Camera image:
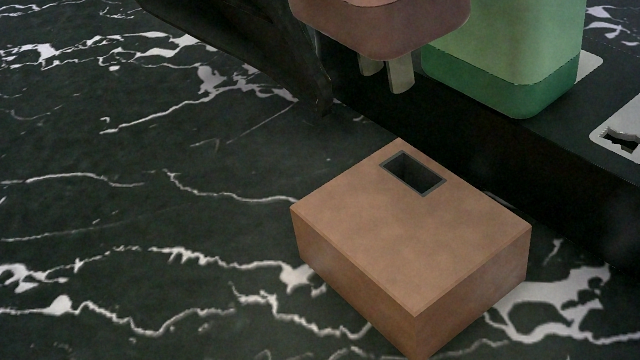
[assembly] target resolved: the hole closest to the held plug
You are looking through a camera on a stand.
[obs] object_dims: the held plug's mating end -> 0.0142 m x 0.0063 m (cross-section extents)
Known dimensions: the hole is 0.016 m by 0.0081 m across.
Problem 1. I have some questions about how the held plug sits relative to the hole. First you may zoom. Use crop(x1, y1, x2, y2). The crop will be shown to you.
crop(180, 0, 530, 350)
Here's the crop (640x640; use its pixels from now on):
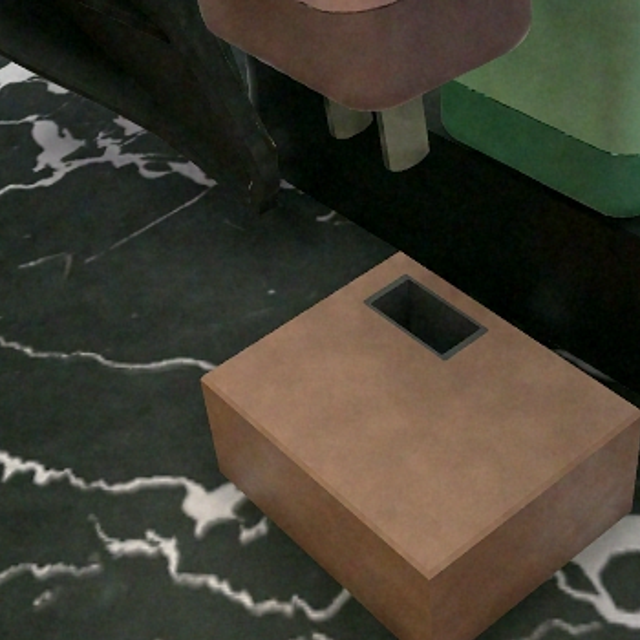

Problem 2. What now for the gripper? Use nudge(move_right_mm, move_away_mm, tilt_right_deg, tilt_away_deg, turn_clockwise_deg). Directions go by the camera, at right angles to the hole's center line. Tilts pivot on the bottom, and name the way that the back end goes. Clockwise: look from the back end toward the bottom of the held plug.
nudge(5.0, 4.9, 5, -6, -6)

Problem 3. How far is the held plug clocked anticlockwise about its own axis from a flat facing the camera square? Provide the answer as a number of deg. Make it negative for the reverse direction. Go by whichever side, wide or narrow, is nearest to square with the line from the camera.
+31

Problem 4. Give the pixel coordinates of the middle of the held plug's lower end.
(379, 149)

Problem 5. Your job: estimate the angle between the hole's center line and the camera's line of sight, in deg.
47

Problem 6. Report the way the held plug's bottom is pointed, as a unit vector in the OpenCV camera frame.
[0.20, 0.78, 0.59]

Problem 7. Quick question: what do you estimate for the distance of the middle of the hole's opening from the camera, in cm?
19.9 cm

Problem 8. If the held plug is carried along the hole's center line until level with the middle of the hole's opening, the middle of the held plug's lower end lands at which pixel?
(392, 339)

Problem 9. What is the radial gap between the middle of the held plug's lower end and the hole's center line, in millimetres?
7.0
